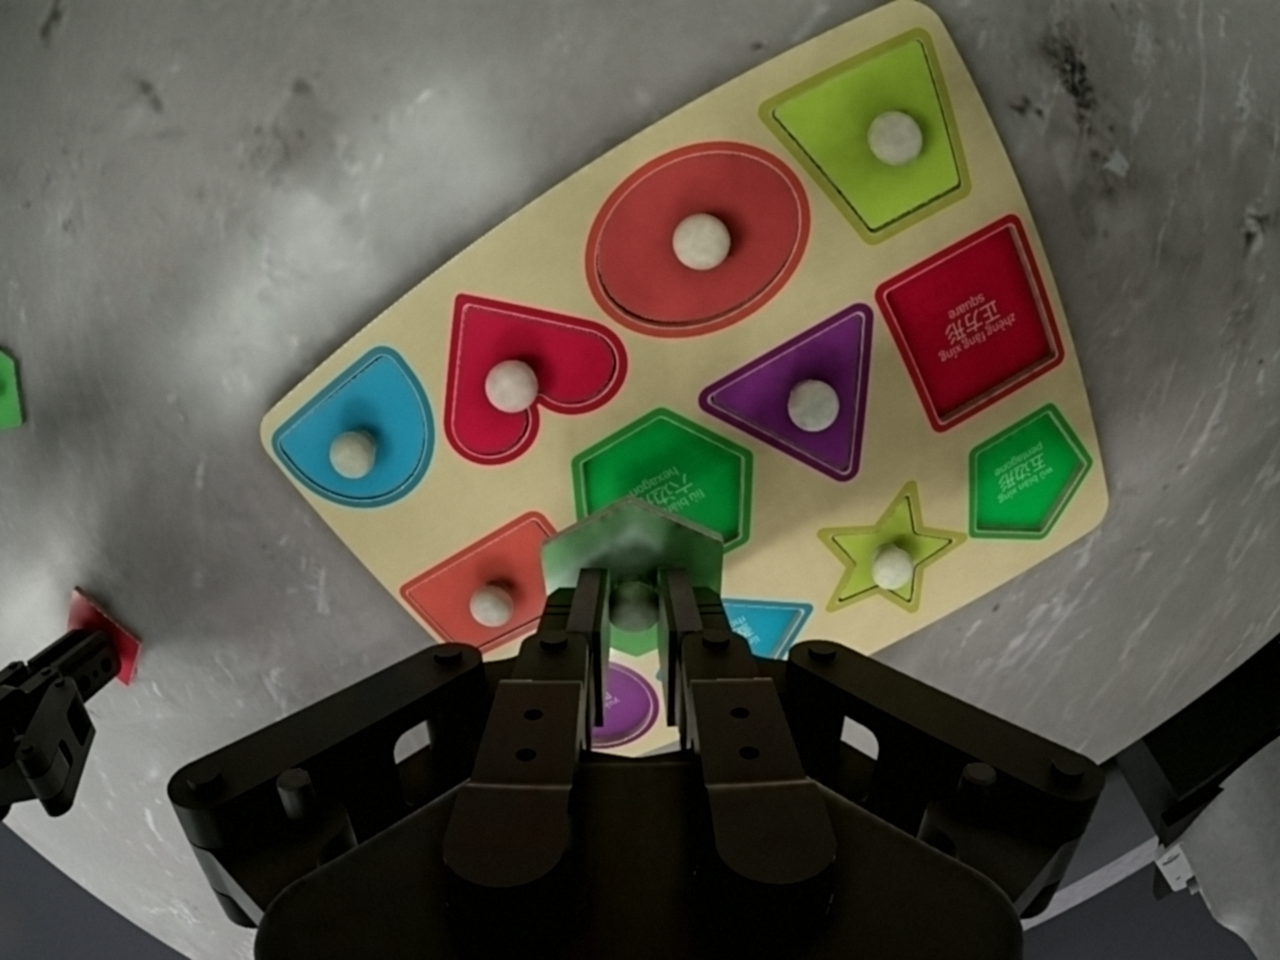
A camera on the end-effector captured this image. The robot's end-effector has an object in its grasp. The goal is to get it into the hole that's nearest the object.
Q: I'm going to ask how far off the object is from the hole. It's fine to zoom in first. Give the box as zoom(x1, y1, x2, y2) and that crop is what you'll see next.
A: zoom(420, 300, 830, 710)
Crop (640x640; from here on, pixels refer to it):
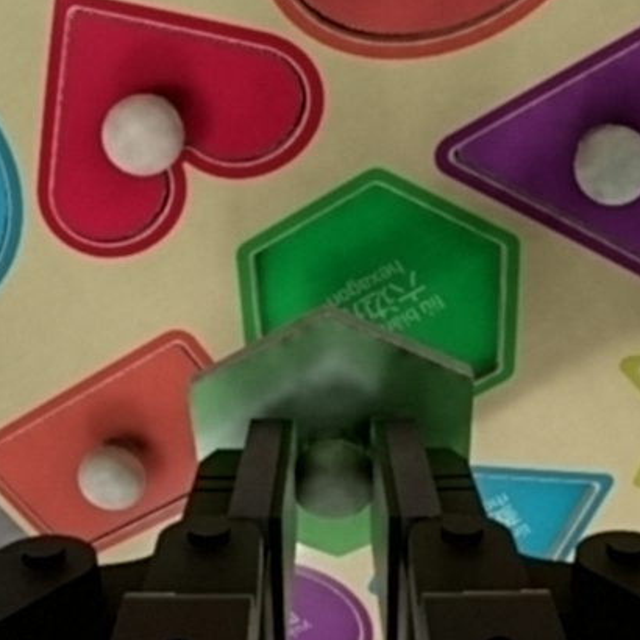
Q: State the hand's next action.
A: Tilt the object's rear end 3.3 degrees to the near side, pivoting on its leading end. Move the object 8.4 mm right and 5.8 mm to the near side. Then slide it straight in.
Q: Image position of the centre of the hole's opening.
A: (380,314)
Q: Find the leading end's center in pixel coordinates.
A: (333,435)
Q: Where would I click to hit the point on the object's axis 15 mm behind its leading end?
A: (333,498)
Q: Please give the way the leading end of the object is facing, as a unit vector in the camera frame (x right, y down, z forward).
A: [-0.02, -0.51, 0.86]
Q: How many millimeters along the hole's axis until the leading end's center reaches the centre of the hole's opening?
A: 29.1 mm
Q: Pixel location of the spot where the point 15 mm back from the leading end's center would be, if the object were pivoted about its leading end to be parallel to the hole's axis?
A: (331,494)
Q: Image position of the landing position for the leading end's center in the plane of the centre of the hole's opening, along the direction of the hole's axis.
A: (335,342)
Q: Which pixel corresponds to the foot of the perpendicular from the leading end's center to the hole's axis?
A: (385,404)
